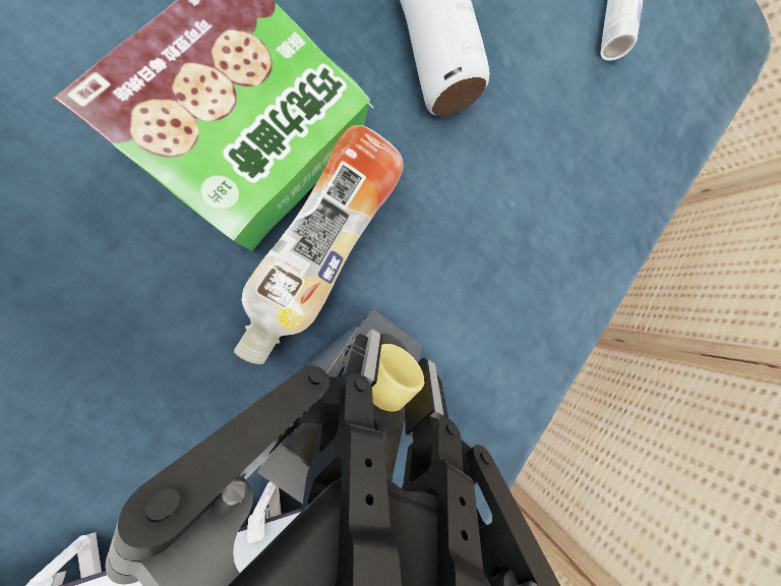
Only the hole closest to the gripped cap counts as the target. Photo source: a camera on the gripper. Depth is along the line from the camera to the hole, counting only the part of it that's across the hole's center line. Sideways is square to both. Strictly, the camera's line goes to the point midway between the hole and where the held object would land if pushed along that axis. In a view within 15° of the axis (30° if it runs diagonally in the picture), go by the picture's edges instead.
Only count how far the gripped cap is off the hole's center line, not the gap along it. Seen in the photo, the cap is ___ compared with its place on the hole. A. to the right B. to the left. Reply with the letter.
B

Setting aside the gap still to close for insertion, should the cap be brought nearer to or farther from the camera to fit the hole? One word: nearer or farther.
nearer

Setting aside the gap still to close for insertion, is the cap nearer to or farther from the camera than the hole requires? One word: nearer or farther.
farther

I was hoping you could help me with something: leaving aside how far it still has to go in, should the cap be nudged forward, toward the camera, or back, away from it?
forward

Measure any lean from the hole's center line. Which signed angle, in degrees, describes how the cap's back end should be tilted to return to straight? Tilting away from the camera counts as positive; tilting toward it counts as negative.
-3°

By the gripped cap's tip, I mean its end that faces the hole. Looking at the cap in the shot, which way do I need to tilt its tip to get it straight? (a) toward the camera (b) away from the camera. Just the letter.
b
